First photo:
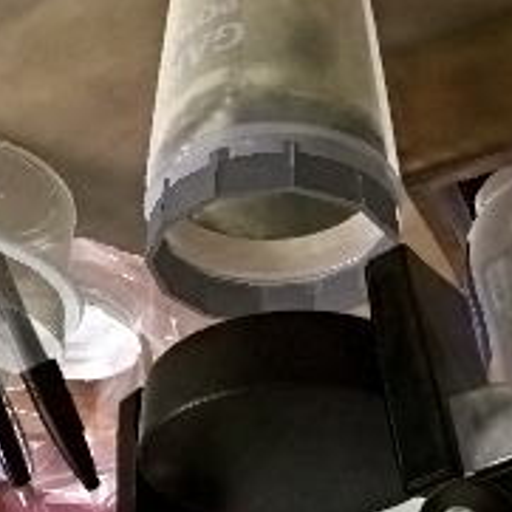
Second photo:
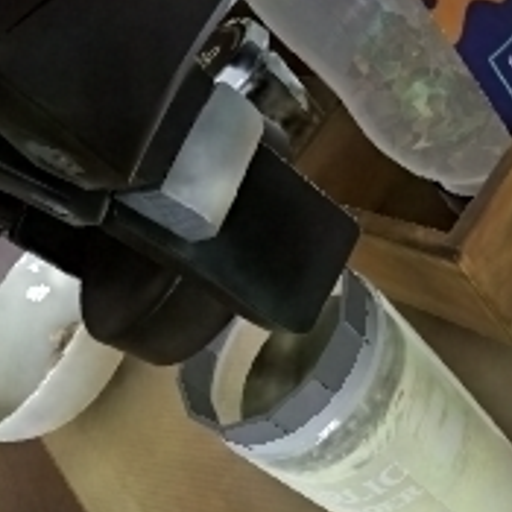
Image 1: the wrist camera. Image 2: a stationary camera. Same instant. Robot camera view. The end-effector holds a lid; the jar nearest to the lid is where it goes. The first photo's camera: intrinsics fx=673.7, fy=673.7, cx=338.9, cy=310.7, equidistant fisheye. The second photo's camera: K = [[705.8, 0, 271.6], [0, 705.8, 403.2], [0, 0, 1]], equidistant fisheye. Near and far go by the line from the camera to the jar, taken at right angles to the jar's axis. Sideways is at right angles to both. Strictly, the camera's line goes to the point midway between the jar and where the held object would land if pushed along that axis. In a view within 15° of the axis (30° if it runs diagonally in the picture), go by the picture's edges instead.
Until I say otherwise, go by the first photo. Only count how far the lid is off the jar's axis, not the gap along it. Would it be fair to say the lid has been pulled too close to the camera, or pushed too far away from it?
pushed

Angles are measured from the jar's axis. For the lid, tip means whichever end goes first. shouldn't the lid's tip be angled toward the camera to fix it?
yes

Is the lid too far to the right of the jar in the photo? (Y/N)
Y

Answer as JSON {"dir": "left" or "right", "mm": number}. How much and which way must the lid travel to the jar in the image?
{"dir": "left", "mm": 2.4}
